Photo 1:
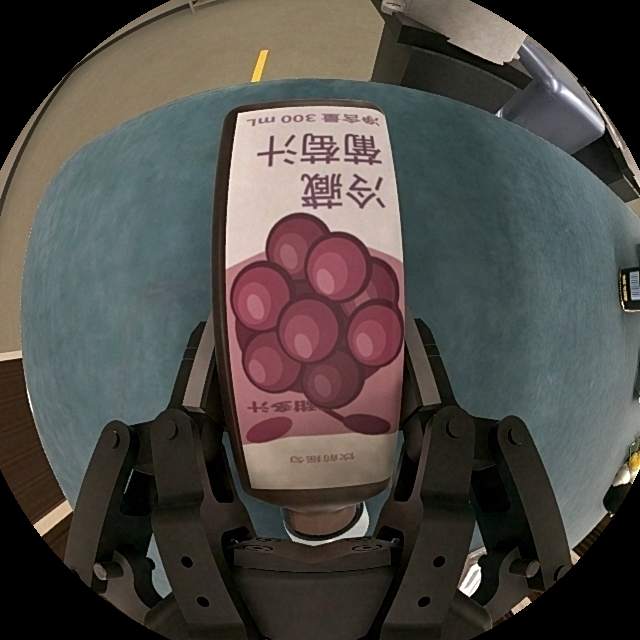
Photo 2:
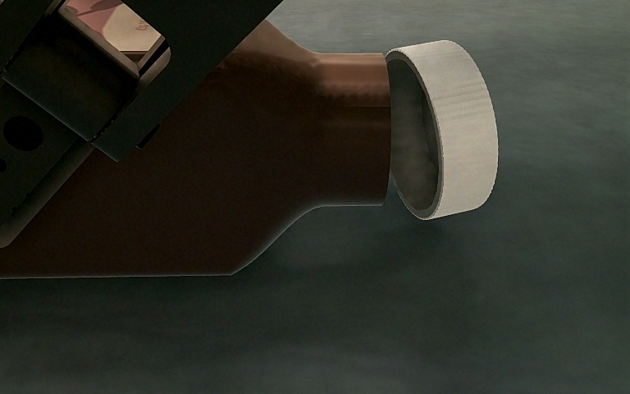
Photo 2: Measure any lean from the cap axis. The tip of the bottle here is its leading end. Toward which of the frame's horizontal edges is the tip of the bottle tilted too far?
Toward the bottom edge
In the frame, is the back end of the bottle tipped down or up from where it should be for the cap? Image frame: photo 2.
up
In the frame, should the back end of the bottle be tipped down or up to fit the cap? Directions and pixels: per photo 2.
down
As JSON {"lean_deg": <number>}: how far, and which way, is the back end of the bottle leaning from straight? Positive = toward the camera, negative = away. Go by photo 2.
{"lean_deg": -10}
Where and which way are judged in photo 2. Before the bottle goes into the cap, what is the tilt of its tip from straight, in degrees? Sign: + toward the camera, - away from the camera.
+10°
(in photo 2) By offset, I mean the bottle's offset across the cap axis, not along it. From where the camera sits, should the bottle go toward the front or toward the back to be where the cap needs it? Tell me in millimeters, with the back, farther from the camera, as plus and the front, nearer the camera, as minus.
+1.8 mm
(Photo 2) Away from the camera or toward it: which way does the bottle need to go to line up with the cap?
away
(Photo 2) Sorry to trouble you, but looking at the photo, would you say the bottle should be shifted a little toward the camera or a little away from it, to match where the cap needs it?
away
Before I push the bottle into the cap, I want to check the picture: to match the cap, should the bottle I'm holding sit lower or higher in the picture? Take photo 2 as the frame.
lower
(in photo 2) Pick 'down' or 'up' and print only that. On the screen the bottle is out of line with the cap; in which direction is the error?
up
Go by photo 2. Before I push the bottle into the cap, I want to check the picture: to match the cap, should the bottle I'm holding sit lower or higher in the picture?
lower
